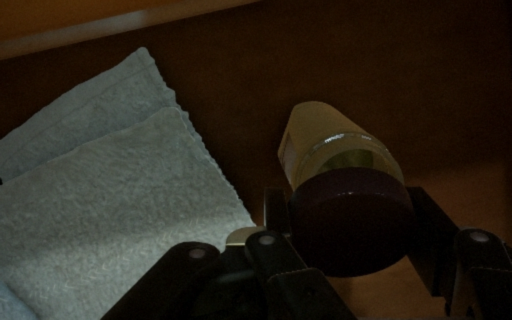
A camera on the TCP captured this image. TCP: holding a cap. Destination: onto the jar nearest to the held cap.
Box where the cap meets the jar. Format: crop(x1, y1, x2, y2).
crop(170, 50, 440, 320)
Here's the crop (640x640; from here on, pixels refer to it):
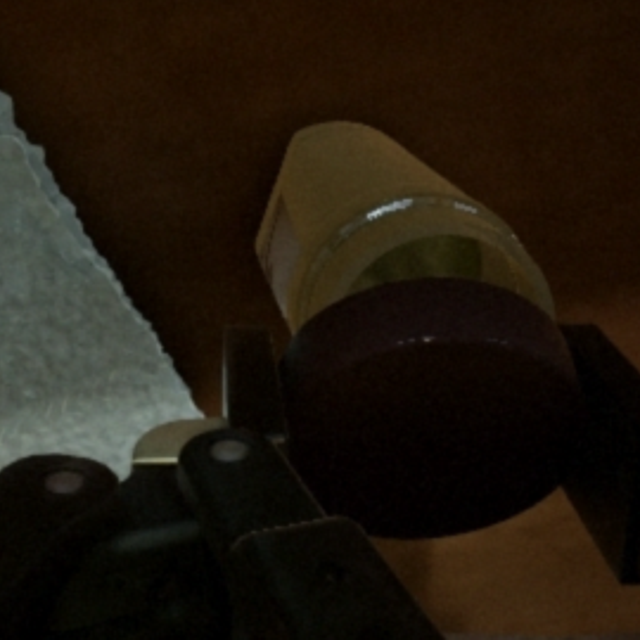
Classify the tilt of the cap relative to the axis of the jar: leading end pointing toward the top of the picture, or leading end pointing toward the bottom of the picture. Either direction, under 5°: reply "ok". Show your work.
Leading end at (416, 386)
10 mm back along its center line: (427, 439)
If it were straight, that would be at (435, 414)
The difference has a component of 27.6 px toward the bottom of the picture
At about 6.56 px/mm, that's 27.6 / 6.56 = 4.2 mm
Its rear end leans asin(4.2 / 10) = 25° that way, so its leading end points toward the top of the picture
Answer: Up
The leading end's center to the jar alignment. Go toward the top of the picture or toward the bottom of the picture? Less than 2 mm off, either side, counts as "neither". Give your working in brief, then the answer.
Leading end at (416, 386), jar at (438, 338)
Gap along the axis ≈ 12.9 mm
Pushed straight on, it lands at (395, 354)
Its miss has a component of 14.7 px toward the bottom of the picture
Scale that way ≈ 5.89 px/mm
Offset = 14.7 / 5.89 = 2.5 mm
Answer: Up
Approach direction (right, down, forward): [-0.07, -0.28, 0.96]
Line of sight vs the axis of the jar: 26°
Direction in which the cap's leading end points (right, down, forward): [0.00, -0.66, 0.75]
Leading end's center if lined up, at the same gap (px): (462, 369)
